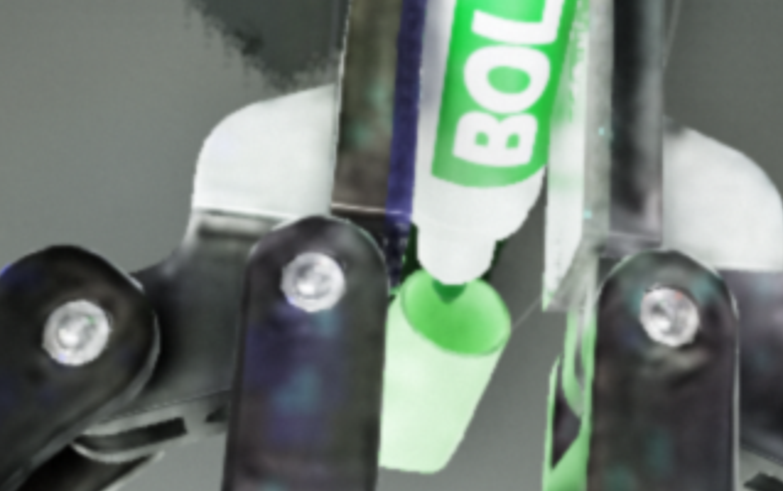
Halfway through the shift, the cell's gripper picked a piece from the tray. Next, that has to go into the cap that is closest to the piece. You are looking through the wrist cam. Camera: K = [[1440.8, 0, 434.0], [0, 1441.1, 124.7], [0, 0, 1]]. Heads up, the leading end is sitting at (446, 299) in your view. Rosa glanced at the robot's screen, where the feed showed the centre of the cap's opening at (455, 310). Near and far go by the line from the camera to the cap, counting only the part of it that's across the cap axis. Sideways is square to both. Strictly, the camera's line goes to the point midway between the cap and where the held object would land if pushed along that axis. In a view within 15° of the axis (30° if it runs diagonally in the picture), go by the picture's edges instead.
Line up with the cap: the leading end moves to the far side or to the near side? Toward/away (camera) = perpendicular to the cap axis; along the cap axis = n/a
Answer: Far side

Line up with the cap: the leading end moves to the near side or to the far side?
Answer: Far side

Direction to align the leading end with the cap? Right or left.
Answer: Right

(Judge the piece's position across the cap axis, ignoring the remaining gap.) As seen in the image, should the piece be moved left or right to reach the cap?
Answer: Right
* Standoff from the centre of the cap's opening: 3.1 mm

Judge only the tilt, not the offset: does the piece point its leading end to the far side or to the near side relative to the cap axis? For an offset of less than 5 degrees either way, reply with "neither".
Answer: Far side
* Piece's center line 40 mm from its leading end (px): (486, 63)

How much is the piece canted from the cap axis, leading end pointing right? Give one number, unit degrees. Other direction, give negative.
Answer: 11
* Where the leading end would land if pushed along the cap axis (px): (438, 314)
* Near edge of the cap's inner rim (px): (437, 345)
